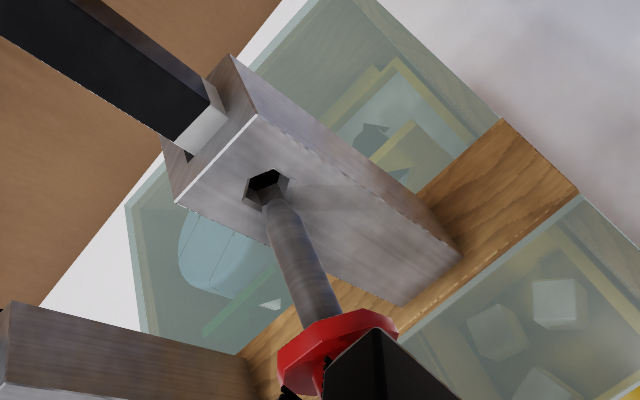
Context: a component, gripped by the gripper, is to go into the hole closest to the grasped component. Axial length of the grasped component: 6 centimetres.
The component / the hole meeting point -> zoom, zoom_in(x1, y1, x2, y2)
zoom_in(160, 160, 400, 400)
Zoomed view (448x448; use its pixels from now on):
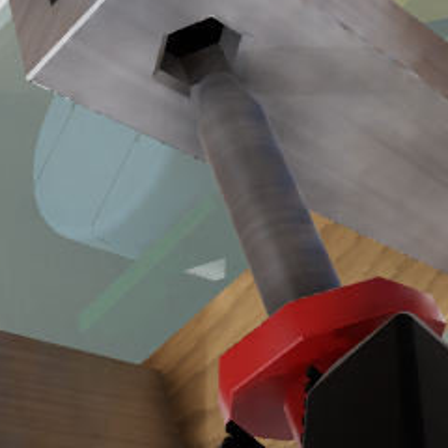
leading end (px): [214, 82]
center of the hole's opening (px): [203, 57]
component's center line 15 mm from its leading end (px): [269, 214]
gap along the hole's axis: 1.9 mm
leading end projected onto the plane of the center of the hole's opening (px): [208, 68]
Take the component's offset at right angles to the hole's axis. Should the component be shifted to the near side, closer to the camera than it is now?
Yes
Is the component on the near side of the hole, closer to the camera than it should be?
No
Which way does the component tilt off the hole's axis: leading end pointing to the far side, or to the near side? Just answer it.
near side
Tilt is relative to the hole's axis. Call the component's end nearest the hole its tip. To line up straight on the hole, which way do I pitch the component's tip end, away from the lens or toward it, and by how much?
Away from the lens, 5°
